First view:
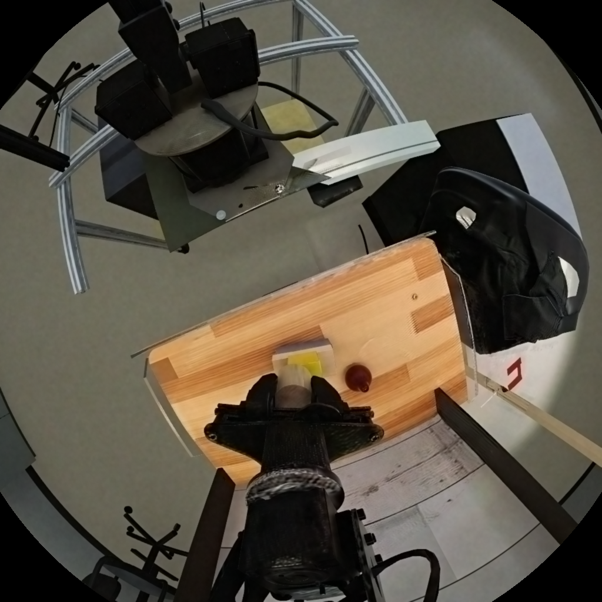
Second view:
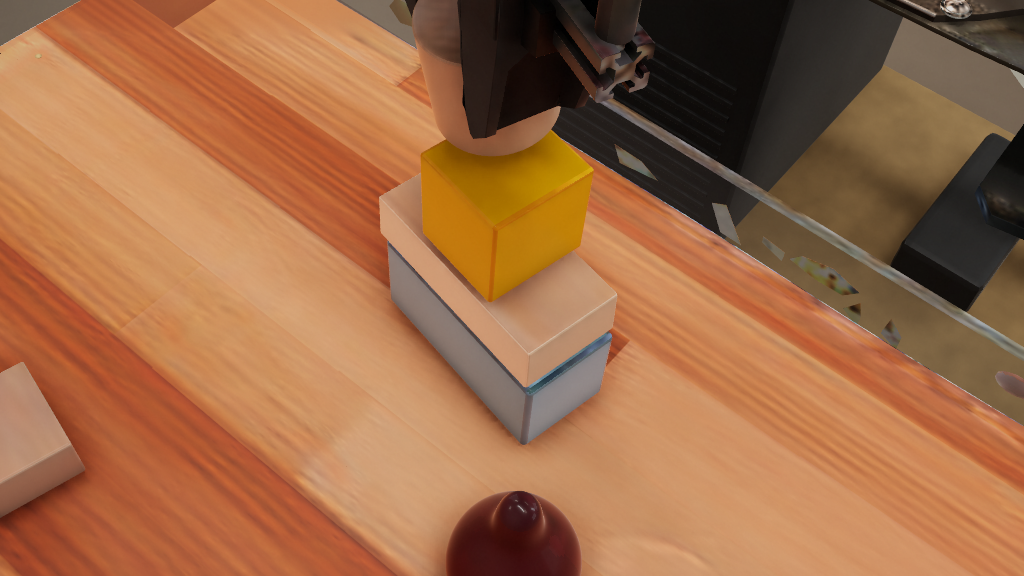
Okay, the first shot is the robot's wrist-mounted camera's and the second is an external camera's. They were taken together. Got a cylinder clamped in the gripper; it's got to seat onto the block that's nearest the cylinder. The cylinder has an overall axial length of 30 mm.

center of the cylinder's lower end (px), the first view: (293, 378)
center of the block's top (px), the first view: (306, 379)
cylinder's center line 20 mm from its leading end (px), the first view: (293, 392)
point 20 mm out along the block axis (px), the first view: (308, 389)
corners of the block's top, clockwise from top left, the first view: (287, 366), (320, 360), (325, 390), (293, 396)
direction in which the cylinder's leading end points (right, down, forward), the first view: [-0.03, -0.27, 0.96]
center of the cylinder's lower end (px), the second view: (497, 106)
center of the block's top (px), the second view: (507, 160)
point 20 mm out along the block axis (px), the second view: (511, 97)
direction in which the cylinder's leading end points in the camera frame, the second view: [0.10, 0.51, 0.85]
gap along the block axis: 0.5 cm
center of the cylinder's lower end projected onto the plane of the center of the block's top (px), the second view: (496, 123)
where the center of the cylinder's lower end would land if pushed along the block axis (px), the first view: (293, 375)
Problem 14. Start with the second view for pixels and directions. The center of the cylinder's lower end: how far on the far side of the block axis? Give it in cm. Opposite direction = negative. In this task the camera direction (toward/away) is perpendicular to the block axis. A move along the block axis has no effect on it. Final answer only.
+1.1
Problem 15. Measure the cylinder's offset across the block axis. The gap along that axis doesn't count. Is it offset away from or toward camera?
Away
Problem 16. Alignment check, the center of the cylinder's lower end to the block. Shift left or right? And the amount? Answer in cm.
0.3 cm right
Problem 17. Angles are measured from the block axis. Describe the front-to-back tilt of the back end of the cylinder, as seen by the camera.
Leaning toward the camera
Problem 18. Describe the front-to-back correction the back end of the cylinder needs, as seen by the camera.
Leaning away from the camera
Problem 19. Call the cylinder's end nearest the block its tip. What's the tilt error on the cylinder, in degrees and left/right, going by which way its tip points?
8° right
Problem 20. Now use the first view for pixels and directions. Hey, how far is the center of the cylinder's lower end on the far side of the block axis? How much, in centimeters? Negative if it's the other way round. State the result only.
-0.4
